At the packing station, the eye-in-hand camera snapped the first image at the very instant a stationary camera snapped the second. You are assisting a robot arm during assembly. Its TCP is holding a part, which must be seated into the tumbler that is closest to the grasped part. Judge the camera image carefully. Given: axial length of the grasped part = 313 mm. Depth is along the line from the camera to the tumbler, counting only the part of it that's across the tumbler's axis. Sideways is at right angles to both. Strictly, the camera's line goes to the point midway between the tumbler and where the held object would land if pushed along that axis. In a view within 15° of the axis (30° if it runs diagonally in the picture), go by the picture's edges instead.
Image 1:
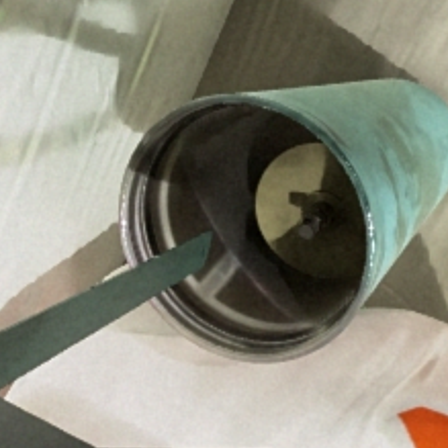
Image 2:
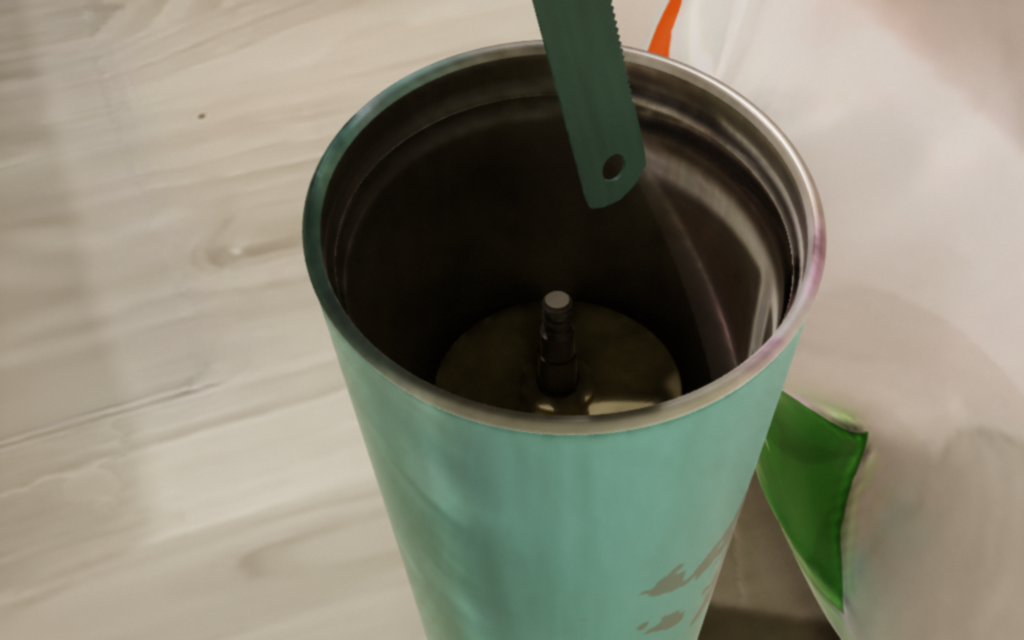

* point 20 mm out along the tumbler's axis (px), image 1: (211, 245)
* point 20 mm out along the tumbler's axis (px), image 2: (567, 127)
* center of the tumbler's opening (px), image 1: (236, 230)
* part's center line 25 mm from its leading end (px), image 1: (190, 255)
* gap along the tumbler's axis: 5 mm
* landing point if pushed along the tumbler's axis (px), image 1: (215, 241)

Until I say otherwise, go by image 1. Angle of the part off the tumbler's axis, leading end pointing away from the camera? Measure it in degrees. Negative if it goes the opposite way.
+13
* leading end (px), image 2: (616, 200)
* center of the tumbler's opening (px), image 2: (563, 209)

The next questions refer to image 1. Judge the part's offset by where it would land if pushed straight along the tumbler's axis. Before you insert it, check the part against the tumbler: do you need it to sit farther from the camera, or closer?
Closer

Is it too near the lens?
No
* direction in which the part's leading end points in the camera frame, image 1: [0.39, 0.00, 0.92]

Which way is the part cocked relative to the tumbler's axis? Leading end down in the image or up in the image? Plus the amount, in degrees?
0°
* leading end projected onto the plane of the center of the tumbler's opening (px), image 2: (614, 219)
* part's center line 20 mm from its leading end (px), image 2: (595, 114)
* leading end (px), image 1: (209, 245)

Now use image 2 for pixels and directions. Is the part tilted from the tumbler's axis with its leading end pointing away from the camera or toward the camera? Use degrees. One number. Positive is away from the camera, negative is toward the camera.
-1

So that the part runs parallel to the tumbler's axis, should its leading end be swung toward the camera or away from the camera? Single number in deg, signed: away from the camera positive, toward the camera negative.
+1
